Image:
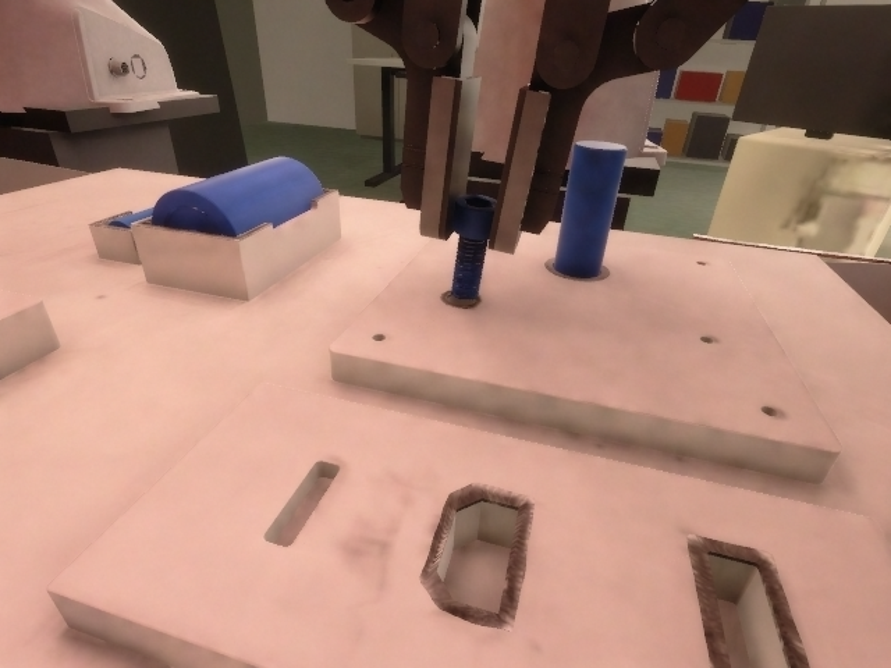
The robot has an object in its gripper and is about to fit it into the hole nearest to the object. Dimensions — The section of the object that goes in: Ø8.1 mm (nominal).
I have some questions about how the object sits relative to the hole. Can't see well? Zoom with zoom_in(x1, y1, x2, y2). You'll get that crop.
zoom_in(380, 160, 530, 310)
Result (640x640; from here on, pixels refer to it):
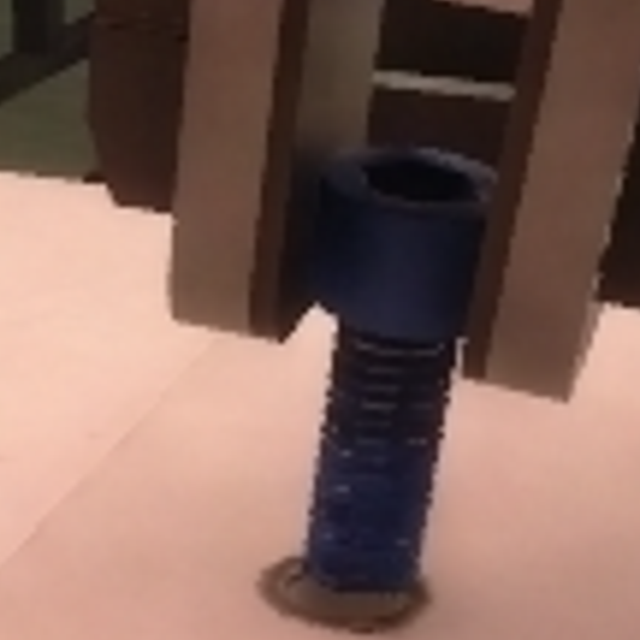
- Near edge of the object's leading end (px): (357, 601)
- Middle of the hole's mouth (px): (348, 590)
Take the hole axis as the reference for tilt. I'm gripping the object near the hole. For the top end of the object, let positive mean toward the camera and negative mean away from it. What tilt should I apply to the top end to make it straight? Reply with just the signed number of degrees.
-5
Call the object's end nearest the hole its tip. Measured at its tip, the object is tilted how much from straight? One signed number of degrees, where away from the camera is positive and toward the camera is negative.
+5°
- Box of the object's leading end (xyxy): [301, 540, 418, 602]
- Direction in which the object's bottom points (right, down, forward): [-0.11, 0.81, 0.58]
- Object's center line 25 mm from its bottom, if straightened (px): (385, 213)
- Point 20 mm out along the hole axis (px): (367, 314)
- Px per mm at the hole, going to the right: 14.3
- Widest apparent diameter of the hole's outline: 126 px
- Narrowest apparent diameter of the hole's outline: 55 px
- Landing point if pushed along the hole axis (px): (358, 594)
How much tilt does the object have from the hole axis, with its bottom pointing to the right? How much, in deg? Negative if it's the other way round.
-4
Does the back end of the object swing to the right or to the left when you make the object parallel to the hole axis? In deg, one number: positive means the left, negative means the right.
4
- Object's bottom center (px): (359, 570)
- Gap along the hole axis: 0.002 m
